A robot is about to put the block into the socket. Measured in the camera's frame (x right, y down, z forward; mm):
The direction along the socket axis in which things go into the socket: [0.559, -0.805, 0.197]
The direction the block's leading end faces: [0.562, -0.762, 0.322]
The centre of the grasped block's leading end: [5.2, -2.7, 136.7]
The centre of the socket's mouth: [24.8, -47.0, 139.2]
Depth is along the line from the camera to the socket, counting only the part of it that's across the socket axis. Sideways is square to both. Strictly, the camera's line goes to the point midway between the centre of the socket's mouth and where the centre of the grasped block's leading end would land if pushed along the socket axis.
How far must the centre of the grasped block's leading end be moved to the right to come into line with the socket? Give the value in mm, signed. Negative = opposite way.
-9.3
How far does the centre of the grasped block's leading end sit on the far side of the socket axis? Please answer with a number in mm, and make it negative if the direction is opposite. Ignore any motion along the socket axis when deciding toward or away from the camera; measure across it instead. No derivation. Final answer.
6.9
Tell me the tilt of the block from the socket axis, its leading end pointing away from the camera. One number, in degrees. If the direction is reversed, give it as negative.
7
